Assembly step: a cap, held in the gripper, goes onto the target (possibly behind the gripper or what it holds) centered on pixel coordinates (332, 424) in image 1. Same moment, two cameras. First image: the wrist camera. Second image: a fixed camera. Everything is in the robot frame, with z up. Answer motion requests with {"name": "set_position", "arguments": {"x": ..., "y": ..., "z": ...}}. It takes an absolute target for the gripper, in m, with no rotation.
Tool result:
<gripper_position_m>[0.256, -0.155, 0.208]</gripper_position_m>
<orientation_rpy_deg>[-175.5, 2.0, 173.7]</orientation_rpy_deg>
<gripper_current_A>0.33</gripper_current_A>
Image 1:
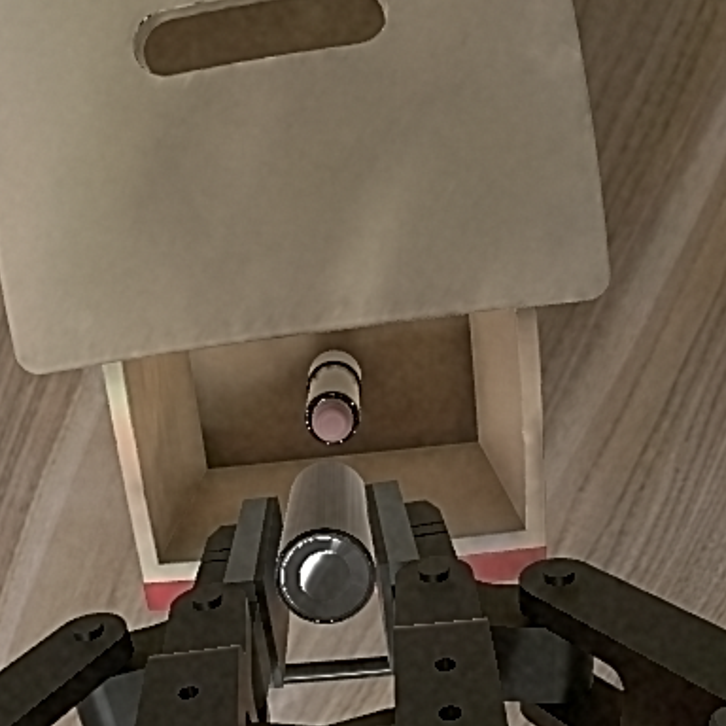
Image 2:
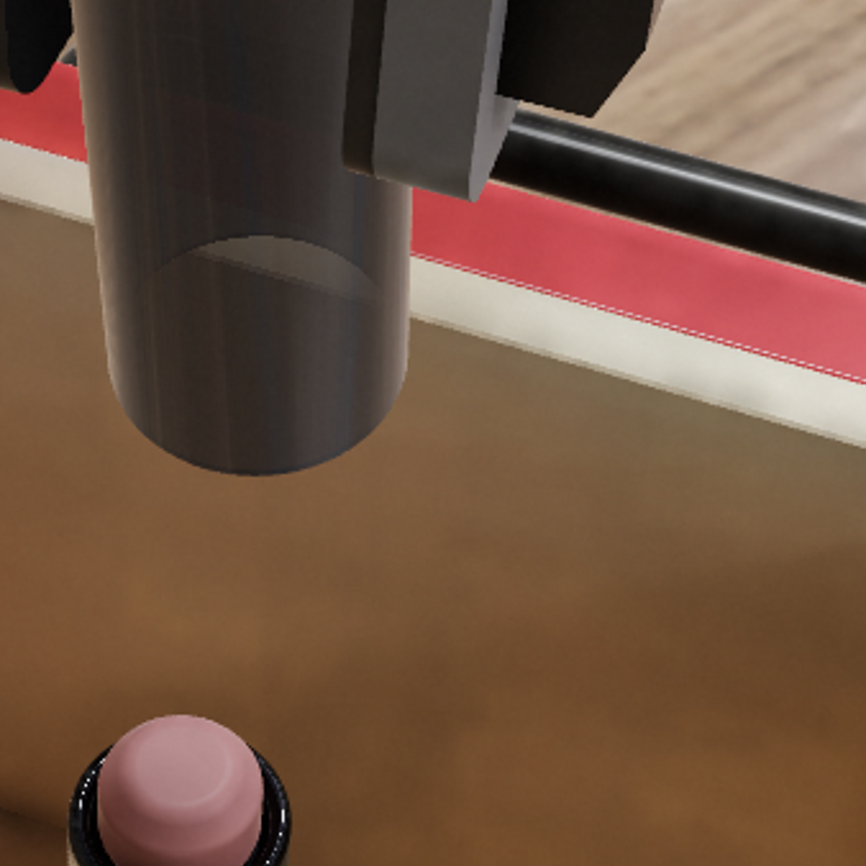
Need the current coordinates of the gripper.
[0.256, -0.155, 0.208]
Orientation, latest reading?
[-175.5, 2.0, 173.7]
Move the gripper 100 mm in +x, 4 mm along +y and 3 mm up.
{"name": "set_position", "arguments": {"x": 0.356, "y": -0.151, "z": 0.211}}
